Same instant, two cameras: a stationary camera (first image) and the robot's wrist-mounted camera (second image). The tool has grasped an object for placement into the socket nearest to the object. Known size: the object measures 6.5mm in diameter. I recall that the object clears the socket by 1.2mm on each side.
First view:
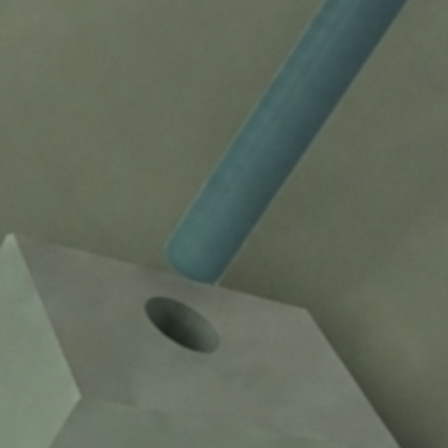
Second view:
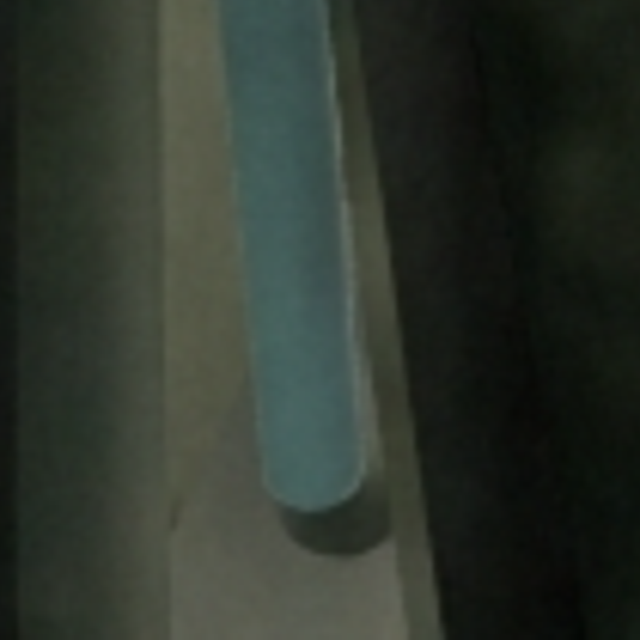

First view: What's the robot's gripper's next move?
Swing the object's tail end 3.4 degrees closer to the camera, pivoting on its leading end. Shift the object 2.6 mm right and 1.3 mm farther from the camera. Then slide it straight in.
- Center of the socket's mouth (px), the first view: (182, 324)
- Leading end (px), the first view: (187, 270)
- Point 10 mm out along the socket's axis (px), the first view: (230, 249)
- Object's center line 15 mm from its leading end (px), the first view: (267, 149)
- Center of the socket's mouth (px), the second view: (341, 495)
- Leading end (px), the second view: (314, 476)
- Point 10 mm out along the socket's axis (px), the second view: (334, 405)
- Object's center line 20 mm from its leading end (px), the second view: (295, 265)
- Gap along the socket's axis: 6.1 mm
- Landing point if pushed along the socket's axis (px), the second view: (318, 530)
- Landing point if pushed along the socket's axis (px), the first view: (158, 315)
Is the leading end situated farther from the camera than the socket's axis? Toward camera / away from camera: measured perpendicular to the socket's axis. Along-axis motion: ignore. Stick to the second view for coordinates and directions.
No
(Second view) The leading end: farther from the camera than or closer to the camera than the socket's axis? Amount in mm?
2.4 mm closer
